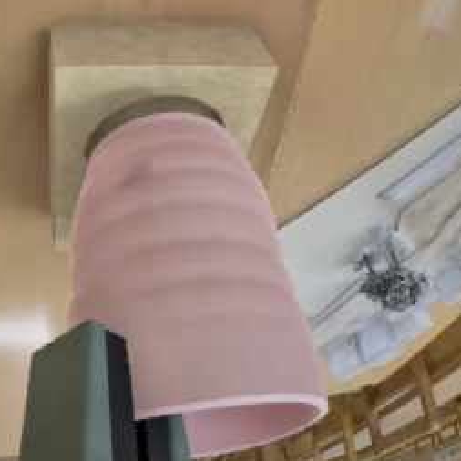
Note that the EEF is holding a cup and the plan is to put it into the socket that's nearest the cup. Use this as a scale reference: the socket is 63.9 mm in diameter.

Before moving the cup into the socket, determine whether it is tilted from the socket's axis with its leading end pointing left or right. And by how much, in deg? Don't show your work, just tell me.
Right, 4 deg
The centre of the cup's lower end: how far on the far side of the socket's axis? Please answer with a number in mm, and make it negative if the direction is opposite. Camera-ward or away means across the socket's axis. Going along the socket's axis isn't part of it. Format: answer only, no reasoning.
-13.6
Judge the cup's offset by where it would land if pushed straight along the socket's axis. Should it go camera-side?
No.
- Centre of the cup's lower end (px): [163, 167]
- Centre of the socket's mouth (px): [156, 152]
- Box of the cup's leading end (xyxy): [87, 110, 237, 213]
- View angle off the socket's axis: 47 deg
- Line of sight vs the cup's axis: 49 deg
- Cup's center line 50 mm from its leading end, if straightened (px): [195, 279]
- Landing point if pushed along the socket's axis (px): [152, 130]
